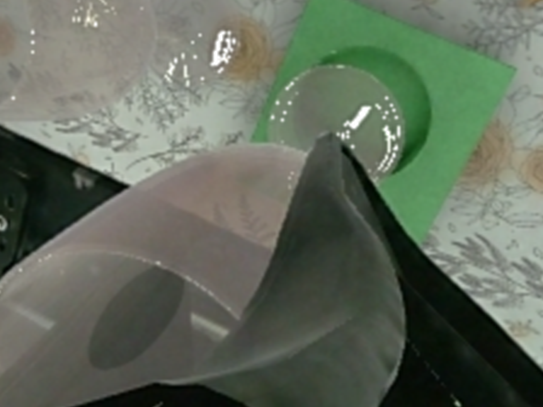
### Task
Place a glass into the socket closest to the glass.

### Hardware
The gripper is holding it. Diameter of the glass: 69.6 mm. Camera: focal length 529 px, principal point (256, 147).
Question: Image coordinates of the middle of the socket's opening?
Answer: (359, 115)

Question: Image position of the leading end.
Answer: (334, 132)

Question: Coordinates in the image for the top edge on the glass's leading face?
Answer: (336, 64)

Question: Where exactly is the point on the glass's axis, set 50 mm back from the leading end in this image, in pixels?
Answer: (317, 155)

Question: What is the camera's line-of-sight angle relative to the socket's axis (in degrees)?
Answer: 10°

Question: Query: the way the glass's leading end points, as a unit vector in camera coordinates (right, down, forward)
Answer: [0.28, -0.22, 0.94]

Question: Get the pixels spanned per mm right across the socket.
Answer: 2.0

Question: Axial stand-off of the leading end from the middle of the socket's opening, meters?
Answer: Hard to tell when looking along the axis: roughly 0.0000 to 0.0270 m. A side view would settle it.

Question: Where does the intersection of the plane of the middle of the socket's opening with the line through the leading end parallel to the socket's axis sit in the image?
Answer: (336, 130)

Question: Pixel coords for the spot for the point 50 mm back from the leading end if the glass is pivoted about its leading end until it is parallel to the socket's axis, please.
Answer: (318, 153)

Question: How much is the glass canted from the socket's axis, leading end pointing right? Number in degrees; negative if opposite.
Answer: 0

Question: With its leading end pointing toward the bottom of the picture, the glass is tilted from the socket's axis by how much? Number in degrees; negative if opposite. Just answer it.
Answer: -1

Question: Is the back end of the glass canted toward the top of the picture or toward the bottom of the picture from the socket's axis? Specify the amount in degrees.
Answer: down, 1°

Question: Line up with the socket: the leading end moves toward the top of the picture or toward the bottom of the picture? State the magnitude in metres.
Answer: up, 0.0084 m
